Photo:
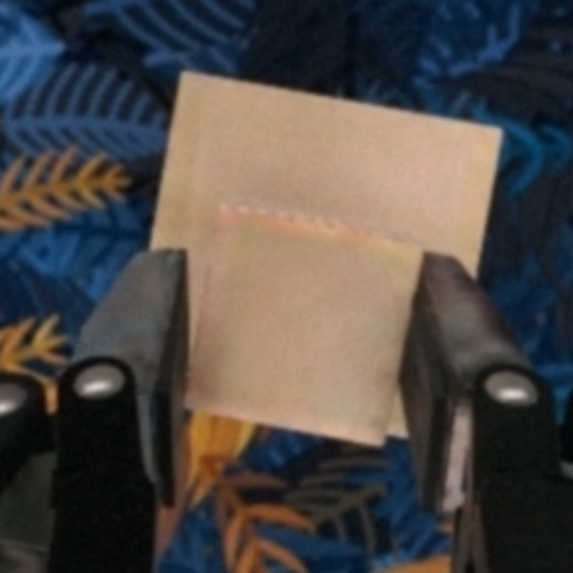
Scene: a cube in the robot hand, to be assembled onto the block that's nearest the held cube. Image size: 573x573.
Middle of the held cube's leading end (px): (298, 296)
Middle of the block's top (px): (314, 259)
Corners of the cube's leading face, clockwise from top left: (227, 194), (401, 226), (367, 397), (196, 365)
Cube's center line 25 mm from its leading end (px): (301, 322)
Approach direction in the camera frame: [-0.01, -0.04, 1.00]
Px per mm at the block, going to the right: 5.4
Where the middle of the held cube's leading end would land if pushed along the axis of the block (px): (291, 290)

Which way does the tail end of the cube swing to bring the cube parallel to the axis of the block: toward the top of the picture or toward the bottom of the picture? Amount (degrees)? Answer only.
Up, 4 deg

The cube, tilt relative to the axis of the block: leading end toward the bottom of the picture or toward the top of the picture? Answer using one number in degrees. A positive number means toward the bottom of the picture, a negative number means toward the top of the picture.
-4

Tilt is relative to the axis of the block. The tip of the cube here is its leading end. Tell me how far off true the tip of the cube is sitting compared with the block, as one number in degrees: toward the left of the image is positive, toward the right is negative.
-4°

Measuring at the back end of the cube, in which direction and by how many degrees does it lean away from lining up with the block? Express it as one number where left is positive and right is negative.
+4°

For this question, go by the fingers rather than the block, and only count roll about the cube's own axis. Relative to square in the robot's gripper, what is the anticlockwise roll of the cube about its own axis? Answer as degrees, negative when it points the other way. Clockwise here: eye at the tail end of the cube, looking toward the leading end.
-10

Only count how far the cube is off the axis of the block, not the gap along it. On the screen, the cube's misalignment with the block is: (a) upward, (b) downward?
(b) downward

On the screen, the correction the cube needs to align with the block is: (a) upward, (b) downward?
(a) upward
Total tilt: 6 deg
